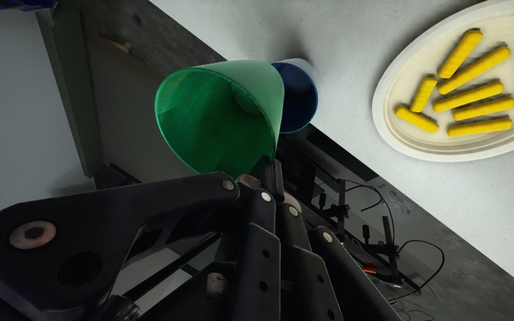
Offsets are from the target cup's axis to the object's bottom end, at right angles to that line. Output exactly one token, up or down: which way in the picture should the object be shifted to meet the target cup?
down

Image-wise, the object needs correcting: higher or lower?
Lower

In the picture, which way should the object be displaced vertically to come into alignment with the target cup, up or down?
Down

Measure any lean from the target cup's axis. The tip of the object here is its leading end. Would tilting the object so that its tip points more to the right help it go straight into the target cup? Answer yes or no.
yes

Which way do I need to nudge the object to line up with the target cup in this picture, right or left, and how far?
Right, 15.0 mm
